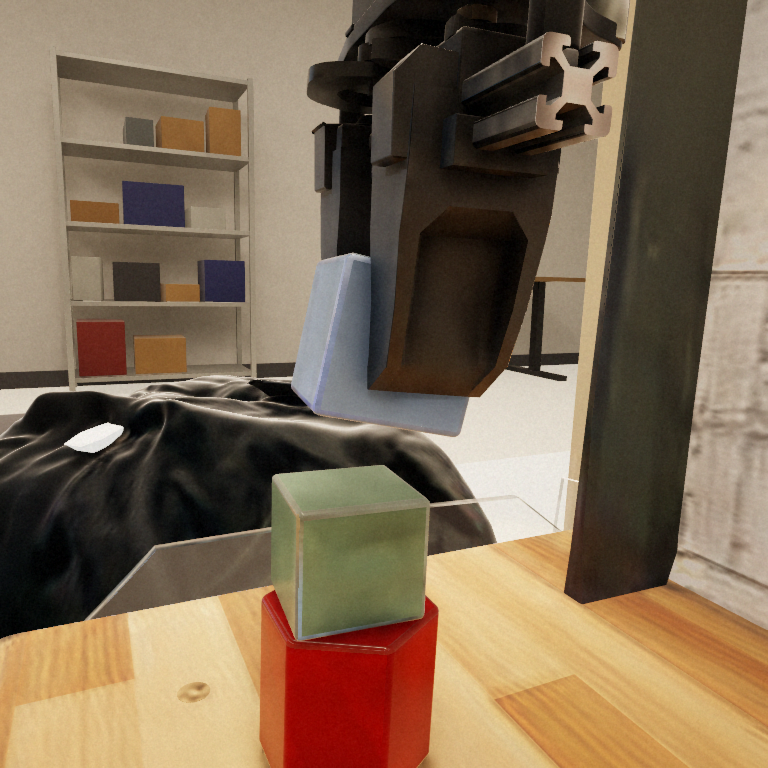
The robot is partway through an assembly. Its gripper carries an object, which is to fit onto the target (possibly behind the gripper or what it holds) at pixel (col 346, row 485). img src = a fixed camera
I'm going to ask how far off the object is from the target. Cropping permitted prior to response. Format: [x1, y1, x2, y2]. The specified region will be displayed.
[170, 310, 590, 730]
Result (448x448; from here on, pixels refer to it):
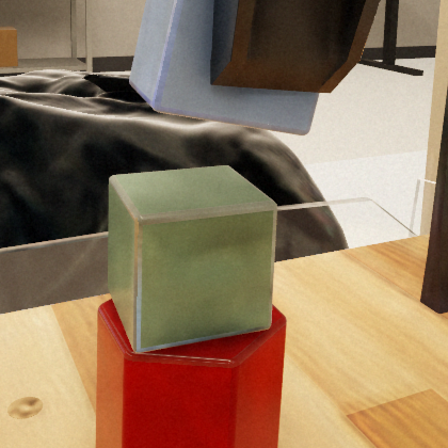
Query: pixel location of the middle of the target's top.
(188, 187)
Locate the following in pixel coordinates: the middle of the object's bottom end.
(212, 110)
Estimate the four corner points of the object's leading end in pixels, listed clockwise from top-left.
(126, 85), (257, 108), (310, 138), (151, 112)
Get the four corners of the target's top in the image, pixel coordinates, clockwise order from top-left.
(108, 173), (230, 163), (279, 203), (133, 218)
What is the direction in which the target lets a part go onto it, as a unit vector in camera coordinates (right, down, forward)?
[-0.02, 0.99, 0.16]
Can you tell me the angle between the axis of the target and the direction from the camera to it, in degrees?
72°
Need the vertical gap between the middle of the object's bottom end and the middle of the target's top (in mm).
19.7 mm
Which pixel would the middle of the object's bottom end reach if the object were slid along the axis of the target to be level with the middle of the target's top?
(210, 208)
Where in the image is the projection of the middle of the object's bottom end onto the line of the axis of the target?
(189, 97)
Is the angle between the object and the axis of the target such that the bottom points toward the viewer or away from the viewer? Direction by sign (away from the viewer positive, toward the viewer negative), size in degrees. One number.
-4
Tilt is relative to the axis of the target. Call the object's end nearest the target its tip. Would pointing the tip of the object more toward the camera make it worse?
Yes
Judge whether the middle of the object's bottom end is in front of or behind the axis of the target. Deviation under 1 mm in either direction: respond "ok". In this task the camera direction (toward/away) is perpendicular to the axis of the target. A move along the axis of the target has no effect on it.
in front
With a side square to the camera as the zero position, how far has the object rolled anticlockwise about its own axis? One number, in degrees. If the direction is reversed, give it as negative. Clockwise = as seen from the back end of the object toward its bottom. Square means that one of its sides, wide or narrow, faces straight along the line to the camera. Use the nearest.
+17
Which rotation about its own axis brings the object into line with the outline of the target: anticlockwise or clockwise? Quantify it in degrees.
anticlockwise, 3°
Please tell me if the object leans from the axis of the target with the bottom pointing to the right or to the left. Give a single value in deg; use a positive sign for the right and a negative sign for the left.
-11
